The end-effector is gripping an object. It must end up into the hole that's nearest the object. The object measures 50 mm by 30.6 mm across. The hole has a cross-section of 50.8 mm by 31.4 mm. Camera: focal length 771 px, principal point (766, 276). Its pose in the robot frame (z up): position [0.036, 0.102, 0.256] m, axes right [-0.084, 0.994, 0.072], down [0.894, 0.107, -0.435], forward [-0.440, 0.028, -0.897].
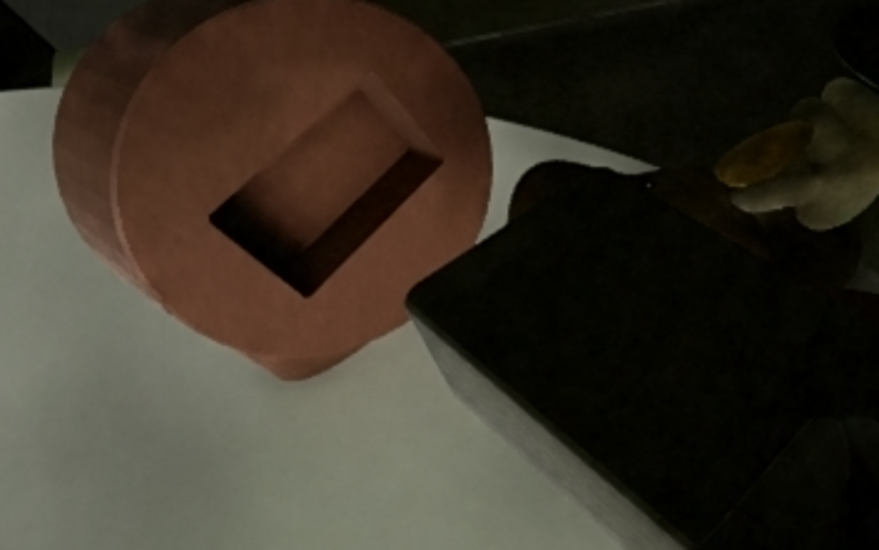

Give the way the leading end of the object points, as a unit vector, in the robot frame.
[-0.54, -0.80, -0.25]
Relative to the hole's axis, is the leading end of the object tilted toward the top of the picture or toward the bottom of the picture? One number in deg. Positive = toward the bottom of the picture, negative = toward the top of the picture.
-10
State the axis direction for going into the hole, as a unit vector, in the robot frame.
[-0.41, -0.83, -0.38]
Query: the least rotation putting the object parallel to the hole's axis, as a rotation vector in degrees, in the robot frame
[6, -6, 7]
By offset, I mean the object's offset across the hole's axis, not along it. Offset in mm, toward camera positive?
-5 mm
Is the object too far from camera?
Yes
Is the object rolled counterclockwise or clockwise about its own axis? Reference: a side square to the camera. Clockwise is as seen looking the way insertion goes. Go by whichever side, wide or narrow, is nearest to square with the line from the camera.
Clockwise
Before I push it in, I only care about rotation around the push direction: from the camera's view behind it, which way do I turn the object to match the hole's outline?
Counterclockwise
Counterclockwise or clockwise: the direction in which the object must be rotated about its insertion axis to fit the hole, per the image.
counterclockwise
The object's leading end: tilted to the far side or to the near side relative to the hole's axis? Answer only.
Near side
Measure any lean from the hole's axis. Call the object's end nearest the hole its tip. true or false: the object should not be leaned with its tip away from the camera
false
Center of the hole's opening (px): (339, 186)
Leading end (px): (524, 273)
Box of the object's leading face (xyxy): [398, 161, 617, 386]
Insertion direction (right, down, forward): [-0.82, -0.29, 0.50]
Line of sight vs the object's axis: 49°
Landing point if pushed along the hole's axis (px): (355, 200)
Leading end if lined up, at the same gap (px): (510, 258)
